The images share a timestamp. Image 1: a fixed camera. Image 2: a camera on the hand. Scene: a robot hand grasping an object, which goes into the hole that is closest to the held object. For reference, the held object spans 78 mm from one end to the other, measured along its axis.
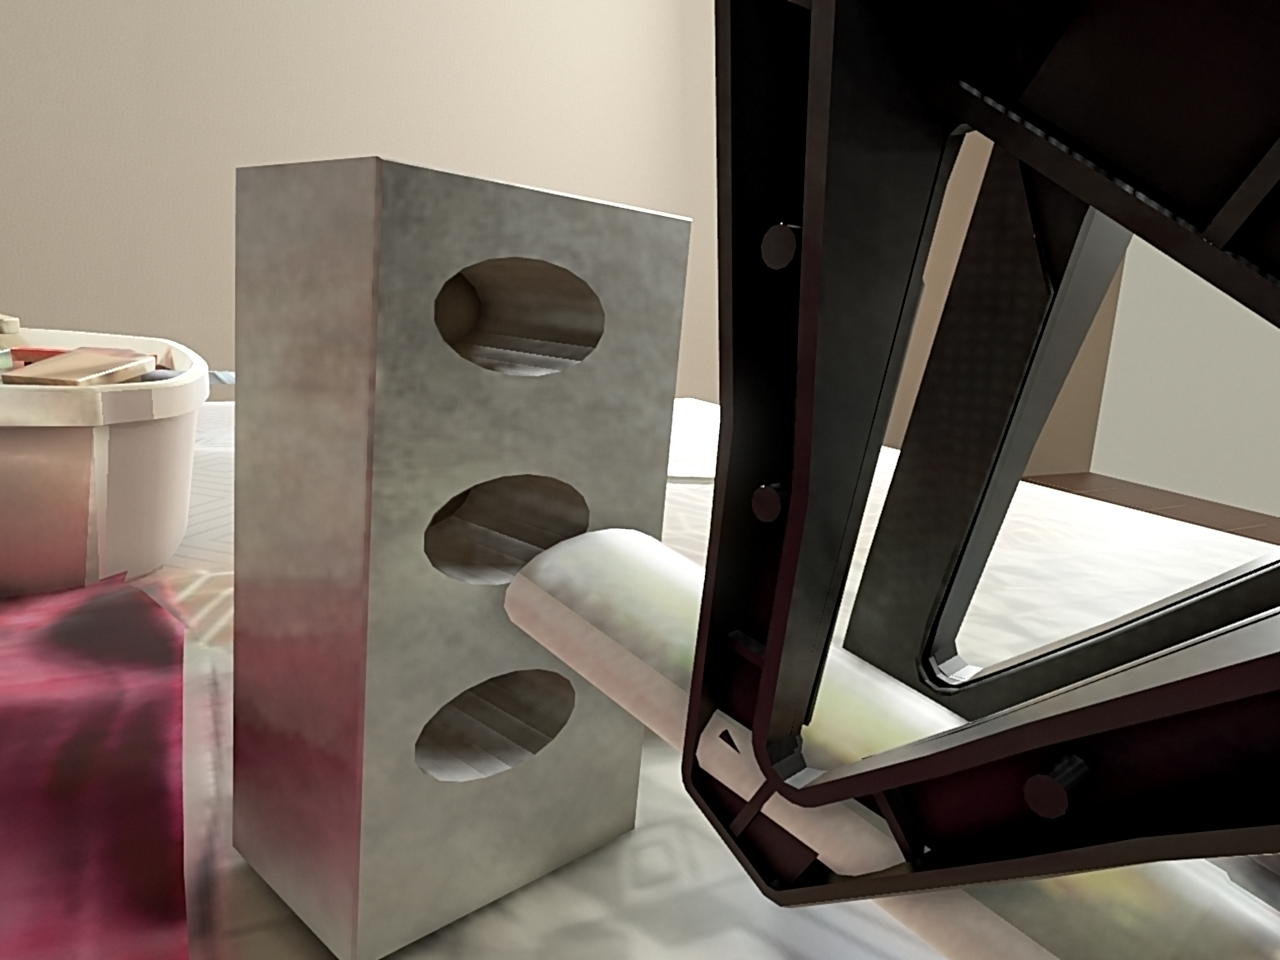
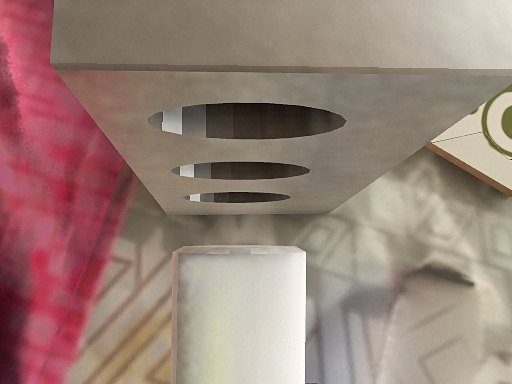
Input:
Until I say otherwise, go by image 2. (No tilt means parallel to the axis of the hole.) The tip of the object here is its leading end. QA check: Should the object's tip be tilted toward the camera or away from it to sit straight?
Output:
The tip should be tilted 10° away from the camera.
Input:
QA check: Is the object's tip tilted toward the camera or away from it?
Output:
The tip is tilted 10° toward the camera.
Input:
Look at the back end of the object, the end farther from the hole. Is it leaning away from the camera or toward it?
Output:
Away
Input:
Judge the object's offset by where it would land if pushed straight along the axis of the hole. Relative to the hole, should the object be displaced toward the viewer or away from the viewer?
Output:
Toward the viewer
